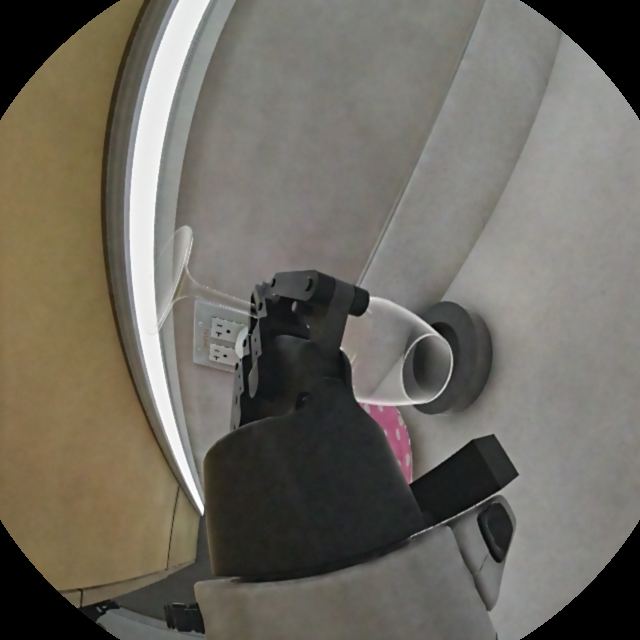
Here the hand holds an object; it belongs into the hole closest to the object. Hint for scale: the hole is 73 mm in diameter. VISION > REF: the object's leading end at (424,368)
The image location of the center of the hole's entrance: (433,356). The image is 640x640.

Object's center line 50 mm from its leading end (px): (383,354)
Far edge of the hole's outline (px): (413,353)
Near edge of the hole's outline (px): (458,360)
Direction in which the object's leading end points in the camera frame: [0.89, 0.32, 0.33]
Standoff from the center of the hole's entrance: 23 mm
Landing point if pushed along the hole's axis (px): (442,371)
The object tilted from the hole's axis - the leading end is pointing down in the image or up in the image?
Down
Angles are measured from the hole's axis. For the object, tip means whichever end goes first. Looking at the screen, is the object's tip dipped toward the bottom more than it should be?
Yes
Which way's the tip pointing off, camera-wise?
Away from the camera.
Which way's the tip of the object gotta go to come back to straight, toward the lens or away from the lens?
Toward
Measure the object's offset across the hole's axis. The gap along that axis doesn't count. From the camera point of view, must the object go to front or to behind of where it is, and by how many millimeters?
To behind, 17 mm
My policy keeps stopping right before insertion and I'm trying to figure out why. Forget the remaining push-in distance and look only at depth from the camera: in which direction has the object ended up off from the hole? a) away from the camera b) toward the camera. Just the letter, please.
b
